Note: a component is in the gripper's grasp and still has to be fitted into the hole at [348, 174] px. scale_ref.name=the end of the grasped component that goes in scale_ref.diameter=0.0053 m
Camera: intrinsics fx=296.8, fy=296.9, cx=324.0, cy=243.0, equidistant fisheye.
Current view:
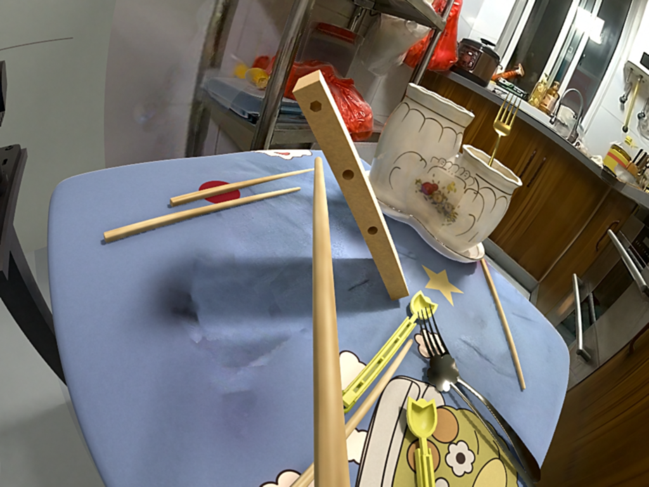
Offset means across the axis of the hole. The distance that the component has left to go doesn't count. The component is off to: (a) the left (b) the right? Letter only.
a

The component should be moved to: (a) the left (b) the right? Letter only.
b

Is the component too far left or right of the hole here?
left

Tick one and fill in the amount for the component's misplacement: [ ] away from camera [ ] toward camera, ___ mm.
Toward camera, 19.1 mm

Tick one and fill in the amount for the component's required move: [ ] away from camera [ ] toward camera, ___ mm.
Away from camera, 19.1 mm

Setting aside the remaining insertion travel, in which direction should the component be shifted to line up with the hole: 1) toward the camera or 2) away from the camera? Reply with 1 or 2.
2
